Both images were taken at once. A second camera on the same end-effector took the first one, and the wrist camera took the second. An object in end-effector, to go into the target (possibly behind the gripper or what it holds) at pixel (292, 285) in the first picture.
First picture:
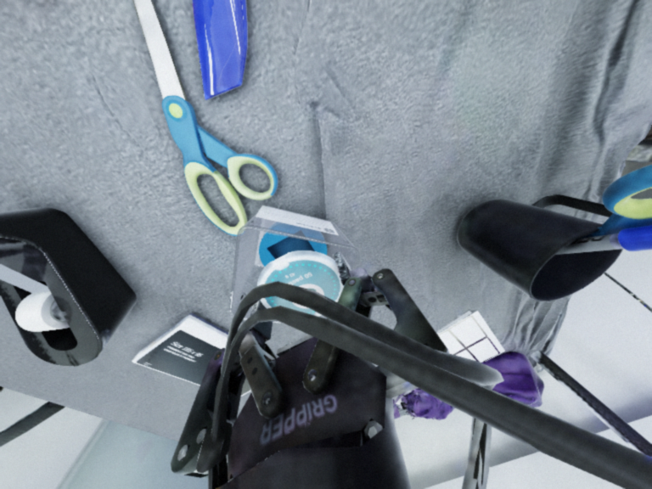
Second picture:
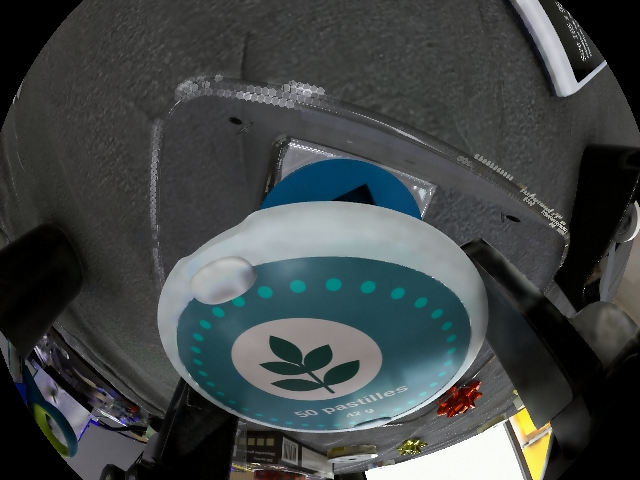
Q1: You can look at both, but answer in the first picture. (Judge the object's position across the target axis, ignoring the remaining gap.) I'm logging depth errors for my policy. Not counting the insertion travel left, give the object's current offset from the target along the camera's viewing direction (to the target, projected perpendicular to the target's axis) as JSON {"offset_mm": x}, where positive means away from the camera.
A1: {"offset_mm": 1.0}

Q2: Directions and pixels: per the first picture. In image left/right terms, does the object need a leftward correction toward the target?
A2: Yes

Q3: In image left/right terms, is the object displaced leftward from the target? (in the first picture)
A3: No

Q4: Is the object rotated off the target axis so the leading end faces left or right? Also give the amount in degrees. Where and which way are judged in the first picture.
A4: 0 deg

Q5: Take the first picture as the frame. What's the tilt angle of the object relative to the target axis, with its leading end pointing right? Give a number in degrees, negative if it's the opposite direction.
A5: 0
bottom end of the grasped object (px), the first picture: (302, 287)
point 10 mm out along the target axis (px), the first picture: (292, 293)
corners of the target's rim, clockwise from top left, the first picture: (241, 226), (360, 251), (326, 325), (230, 316)
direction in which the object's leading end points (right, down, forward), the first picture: [-0.14, -0.49, 0.86]
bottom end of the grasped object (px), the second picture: (324, 367)
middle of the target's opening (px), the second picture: (362, 363)
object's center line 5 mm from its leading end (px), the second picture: (324, 385)
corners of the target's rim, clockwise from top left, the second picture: (170, 90), (571, 241), (415, 421), (191, 397)
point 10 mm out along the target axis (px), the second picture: (368, 398)
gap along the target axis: 1.6 mm
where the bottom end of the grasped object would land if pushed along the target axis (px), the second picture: (324, 361)
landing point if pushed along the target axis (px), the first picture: (302, 285)

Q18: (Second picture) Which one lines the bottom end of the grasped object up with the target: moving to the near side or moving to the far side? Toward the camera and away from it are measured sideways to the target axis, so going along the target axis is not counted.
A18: far side

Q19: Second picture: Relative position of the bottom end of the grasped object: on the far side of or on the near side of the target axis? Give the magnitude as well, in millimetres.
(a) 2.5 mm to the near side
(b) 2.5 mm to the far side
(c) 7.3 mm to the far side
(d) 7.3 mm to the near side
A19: a
